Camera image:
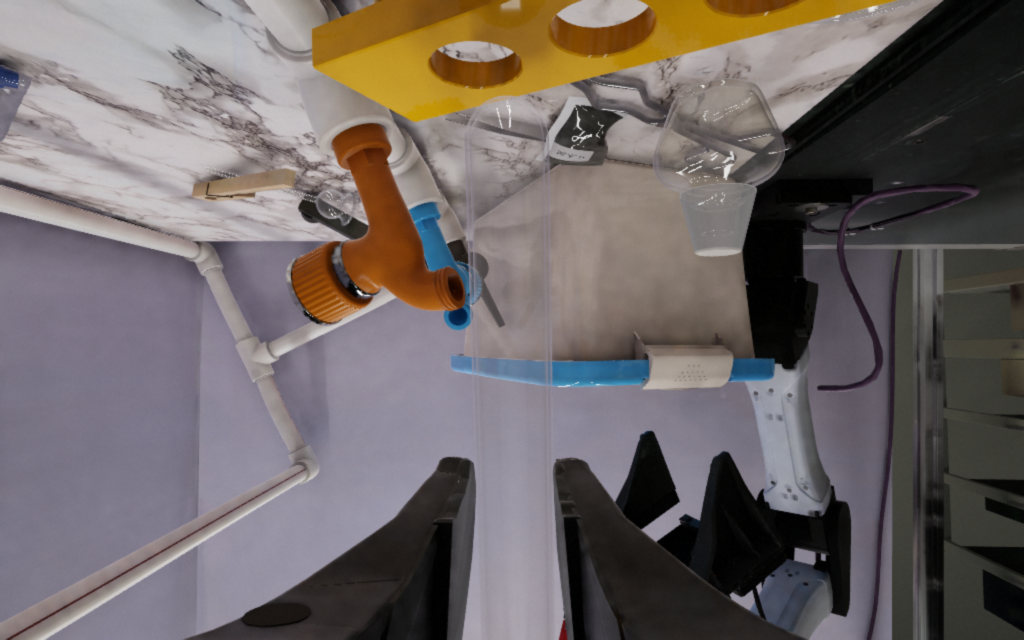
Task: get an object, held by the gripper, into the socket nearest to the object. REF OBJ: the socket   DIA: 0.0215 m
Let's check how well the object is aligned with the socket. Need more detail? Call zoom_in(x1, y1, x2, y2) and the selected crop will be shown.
zoom_in(320, 0, 850, 530)
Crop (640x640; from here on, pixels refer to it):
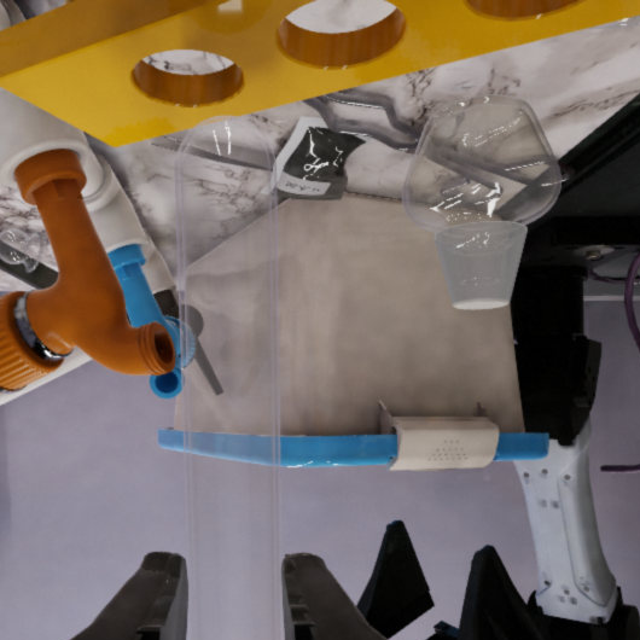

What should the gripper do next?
Tilt the object's back end 11° toward the viewer, pivoting on its leading end. Shift the object 7.1 mm to the left and 5.3 mm away from the viewer. Then slide it straight in.

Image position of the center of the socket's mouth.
[188, 80]

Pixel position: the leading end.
[224, 116]

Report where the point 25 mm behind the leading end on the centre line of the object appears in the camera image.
[227, 250]

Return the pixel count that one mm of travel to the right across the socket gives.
5.1

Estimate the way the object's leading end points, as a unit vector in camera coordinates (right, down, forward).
[-0.02, -0.99, -0.14]

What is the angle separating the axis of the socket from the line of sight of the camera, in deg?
63°

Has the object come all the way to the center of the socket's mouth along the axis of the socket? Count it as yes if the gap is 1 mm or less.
no

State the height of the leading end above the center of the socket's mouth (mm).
9.6 mm

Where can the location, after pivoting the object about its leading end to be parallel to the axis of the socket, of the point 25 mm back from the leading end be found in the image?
[224, 246]

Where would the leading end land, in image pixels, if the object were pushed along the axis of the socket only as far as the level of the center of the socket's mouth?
[224, 67]

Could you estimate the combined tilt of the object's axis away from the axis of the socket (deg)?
11°
